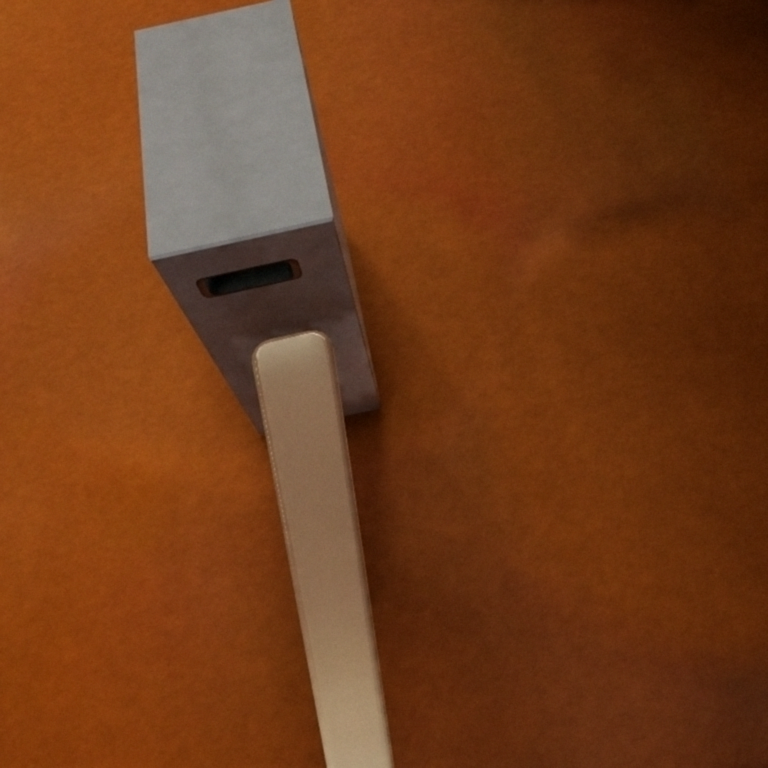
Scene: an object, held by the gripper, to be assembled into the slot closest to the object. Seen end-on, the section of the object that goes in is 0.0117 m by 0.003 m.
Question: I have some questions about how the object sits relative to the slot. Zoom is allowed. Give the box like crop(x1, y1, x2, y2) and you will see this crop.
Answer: crop(70, 220, 470, 620)
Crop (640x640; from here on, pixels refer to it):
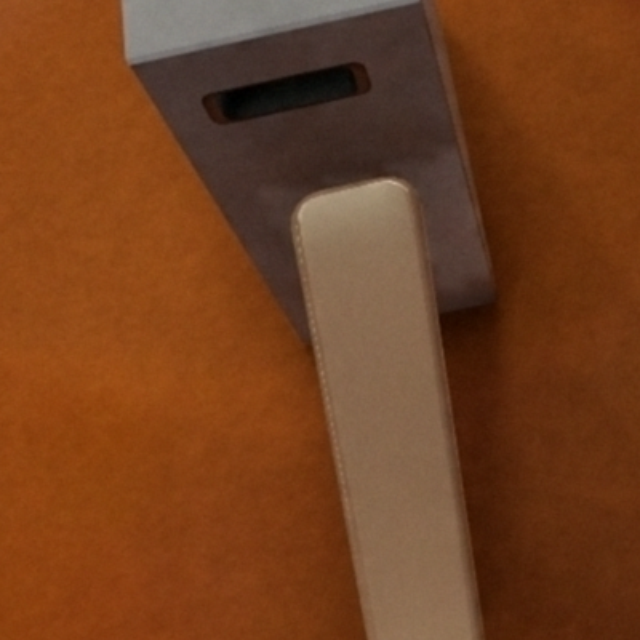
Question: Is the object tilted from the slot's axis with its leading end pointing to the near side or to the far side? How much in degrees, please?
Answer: 3° to the far side
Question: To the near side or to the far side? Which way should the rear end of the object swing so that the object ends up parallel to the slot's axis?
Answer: Far side
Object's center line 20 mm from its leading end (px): [384, 385]
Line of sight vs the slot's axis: 54°
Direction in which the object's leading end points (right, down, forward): [-0.19, -0.84, 0.50]
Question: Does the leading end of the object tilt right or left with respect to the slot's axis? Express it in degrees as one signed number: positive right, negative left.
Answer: 0
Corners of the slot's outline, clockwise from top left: [212, 95], [350, 65], [360, 92], [226, 121]
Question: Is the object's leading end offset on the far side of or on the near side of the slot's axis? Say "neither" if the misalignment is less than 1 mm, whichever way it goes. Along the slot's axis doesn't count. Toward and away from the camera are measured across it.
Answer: neither
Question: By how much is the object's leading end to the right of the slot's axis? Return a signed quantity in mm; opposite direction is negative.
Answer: 5
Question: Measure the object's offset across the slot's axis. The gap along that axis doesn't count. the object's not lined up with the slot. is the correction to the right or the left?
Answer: to the left
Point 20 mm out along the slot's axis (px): [312, 278]
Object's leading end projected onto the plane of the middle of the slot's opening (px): [336, 89]
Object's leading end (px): [352, 190]
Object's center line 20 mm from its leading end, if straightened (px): [383, 390]
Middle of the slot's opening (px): [287, 94]
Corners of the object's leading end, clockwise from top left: [290, 193], [407, 168], [412, 186], [298, 211]
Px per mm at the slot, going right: 10.7
